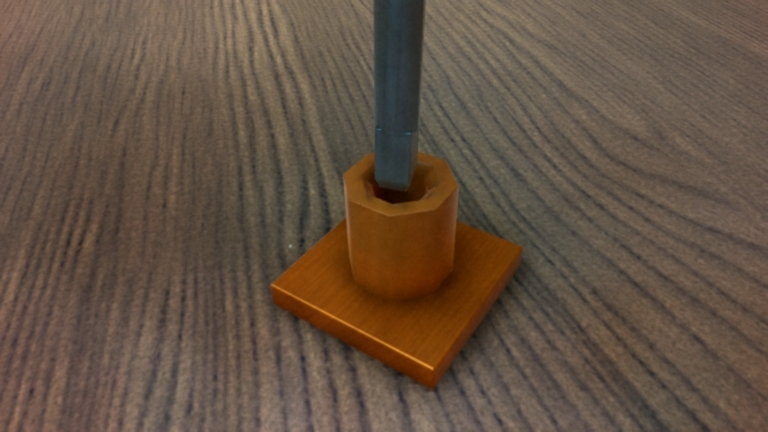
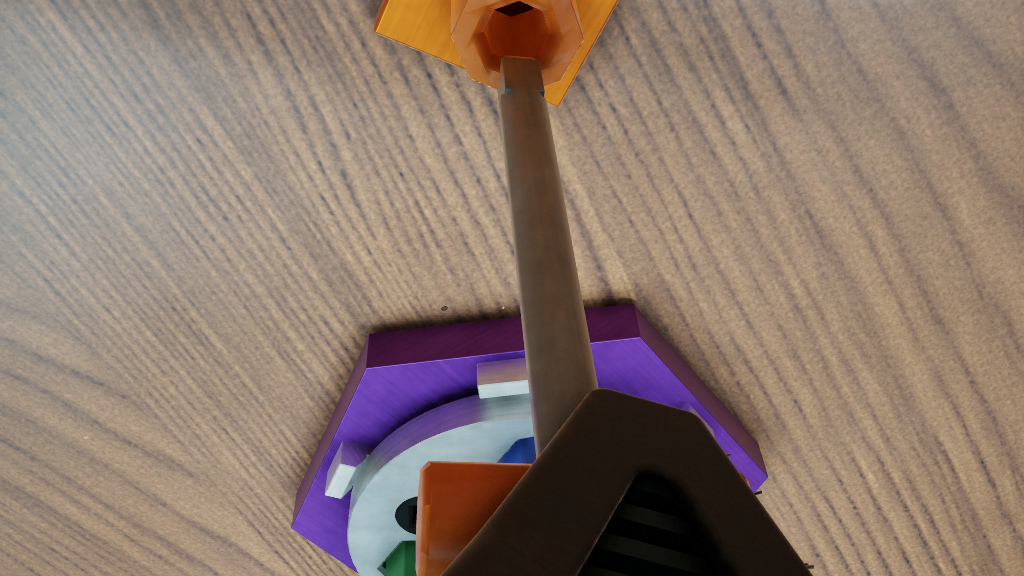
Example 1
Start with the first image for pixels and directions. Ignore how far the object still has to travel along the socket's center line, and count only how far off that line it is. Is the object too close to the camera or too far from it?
Too close

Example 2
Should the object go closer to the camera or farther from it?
Farther

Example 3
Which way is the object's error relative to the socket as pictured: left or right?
Left

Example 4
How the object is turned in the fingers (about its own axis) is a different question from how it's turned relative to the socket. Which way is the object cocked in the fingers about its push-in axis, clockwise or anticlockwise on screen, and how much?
anticlockwise, 9°

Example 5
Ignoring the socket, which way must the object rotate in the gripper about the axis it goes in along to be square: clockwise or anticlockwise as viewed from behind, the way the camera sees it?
clockwise
